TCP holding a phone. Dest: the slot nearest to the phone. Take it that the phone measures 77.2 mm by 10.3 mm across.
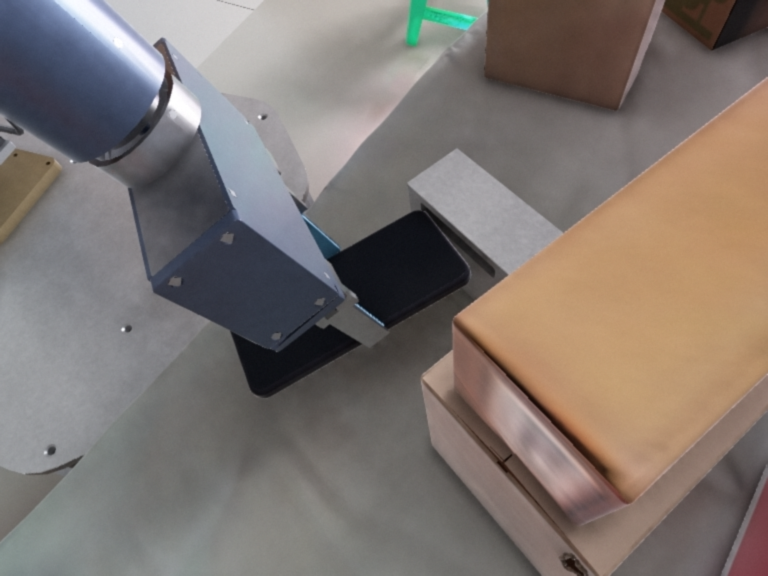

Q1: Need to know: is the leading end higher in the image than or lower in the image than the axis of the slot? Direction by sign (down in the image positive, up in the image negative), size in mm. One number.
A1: -2.7

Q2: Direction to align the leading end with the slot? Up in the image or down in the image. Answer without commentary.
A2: Down

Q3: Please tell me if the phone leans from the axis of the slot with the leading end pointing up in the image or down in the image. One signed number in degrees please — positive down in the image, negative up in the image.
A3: 7

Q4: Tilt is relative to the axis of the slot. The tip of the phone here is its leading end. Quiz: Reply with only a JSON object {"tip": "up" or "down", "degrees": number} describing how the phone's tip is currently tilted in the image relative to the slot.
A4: {"tip": "down", "degrees": 7}

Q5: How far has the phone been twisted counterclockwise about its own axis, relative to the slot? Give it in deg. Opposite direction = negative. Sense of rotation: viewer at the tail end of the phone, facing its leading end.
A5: 9

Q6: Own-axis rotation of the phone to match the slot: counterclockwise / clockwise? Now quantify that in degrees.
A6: Clockwise, 9°

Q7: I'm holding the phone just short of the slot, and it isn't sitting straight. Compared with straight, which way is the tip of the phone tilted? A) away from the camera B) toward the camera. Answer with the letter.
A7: B

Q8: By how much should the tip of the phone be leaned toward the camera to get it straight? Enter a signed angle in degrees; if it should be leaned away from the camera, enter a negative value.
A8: -9°
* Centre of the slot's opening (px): (456,239)
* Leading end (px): (447,240)
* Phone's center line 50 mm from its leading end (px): (387,274)
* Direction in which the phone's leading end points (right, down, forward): [0.87, -0.49, 0.06]
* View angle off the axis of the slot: 68°
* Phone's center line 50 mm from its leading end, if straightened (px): (393,281)
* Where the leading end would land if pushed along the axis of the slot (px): (455,234)
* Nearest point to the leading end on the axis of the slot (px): (448,244)
